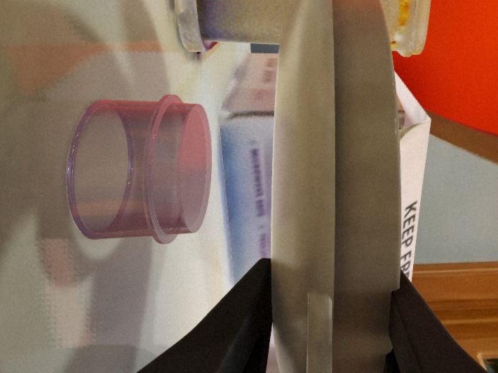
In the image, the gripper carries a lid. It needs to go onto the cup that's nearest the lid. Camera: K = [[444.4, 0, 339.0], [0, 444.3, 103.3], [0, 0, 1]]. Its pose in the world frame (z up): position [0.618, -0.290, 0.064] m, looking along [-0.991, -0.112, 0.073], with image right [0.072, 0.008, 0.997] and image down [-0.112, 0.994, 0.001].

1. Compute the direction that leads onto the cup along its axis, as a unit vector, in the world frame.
[0.00, 0.00, -1.00]
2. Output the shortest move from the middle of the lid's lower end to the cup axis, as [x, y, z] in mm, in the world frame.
[3.4, -4.1, 0.0]
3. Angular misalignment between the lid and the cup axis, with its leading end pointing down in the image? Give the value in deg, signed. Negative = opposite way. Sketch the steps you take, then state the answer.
Leading end at [282, 178]
20 mm back along its center line: [343, 178]
If it were straight, that would be at [343, 177]
The difference has a component of 0.7 px down in the image
At about 3.07 px/mm, that's 0.7 / 3.07 = 0.2 mm
Its rear end leans asin(0.2 / 20) = 1° that way, so its leading end points up in the image
So: -1
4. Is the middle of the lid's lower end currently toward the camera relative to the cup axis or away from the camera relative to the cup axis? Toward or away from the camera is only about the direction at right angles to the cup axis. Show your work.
Leading end at [282, 178], cup at [198, 167]
Gap along the axis ≈ 26.3 mm
Pushed straight on, it lands at [200, 179]
Its miss has a component of 2.6 px away from the camera
Scale that way ≈ 0.75 px/mm
Offset = 2.6 / 0.75 = 3.5 mm
So: Away
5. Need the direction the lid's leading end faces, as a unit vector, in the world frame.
[0.00, -0.01, -1.00]
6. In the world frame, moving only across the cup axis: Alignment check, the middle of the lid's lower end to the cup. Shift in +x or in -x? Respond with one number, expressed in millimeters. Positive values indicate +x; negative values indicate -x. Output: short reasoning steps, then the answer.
Move down in the image ≈ -4.0 mm, along [0.04, 1.00, 0.00]
Move away from the camera ≈ -3.5 mm, along [-1.00, 0.04, 0.00]
x: -4.0 × 0.04 + -3.5 × -1.0 = 3.3 mm
So: 3.3
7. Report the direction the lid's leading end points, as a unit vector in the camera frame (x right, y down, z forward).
[-1.00, -0.01, -0.08]
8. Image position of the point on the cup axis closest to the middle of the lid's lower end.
[282, 166]
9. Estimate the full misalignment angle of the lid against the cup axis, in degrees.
1
